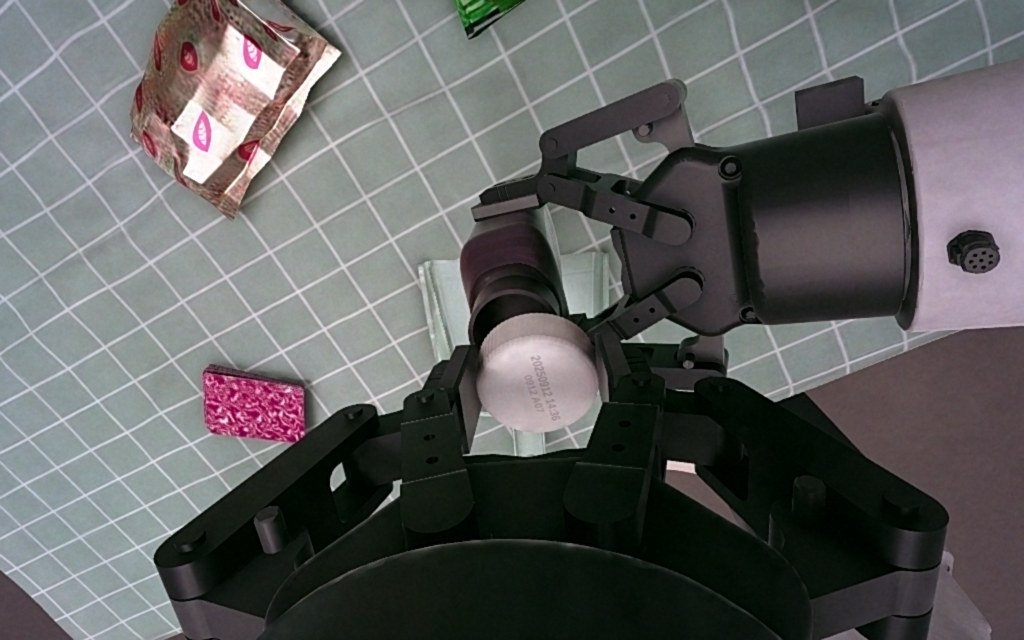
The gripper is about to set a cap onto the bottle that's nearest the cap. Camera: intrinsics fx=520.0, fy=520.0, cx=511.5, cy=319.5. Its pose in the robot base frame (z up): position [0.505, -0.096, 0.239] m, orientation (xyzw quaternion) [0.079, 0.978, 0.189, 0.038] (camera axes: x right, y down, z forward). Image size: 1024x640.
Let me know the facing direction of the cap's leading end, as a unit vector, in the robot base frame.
[-0.01, -0.19, -0.98]
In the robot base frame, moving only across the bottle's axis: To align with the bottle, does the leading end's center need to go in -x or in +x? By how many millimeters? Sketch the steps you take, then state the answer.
Move right ≈ -8.6 mm, along [-0.98, 0.20, 0.00]
Move away from the camera ≈ -5.7 mm, along [0.20, 0.98, 0.00]
x: -8.6 × -0.98 + -5.7 × 0.2 = 7.3 mm
=> 7.3 mm +x
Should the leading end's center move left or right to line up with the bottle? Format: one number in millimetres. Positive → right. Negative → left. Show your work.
Leading end at (536, 361), bottle at (514, 333)
Gap along the axis ≈ 10.8 mm
Pushed straight on, it lands at (536, 348)
Its miss has a component of 22.9 px right
Scale that way ≈ 2.67 px/mm
Offset = 22.9 / 2.67 = 8.6 mm
=> -8.6
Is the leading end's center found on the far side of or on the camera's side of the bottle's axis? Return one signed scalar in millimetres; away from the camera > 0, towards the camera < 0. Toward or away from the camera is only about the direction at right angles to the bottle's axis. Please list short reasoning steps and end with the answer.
Leading end at (536, 361), bottle at (514, 333)
Gap along the axis ≈ 10.8 mm
Pushed straight on, it lands at (536, 348)
Its miss has a component of 13.9 px away from the camera
Scale that way ≈ 2.43 px/mm
Offset = 13.9 / 2.43 = 5.7 mm
=> 5.7
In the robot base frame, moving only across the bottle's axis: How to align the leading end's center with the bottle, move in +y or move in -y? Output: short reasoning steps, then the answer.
Move right ≈ -8.6 mm, along [-0.98, 0.20, 0.00]
Move away from the camera ≈ -5.7 mm, along [0.20, 0.98, 0.00]
y: -8.6 × 0.2 + -5.7 × 0.98 = -7.3 mm
=> -y
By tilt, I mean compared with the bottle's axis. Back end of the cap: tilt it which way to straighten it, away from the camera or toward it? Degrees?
Toward the camera, 11°
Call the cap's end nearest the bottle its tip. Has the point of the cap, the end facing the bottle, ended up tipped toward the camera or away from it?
Toward the camera
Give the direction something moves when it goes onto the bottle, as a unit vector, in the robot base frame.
[0.00, 0.00, -1.00]
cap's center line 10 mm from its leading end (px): (537, 379)
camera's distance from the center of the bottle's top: 19.4 cm
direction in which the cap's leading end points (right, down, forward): [0.02, -0.54, 0.84]
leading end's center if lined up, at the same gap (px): (513, 345)
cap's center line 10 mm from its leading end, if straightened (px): (536, 374)
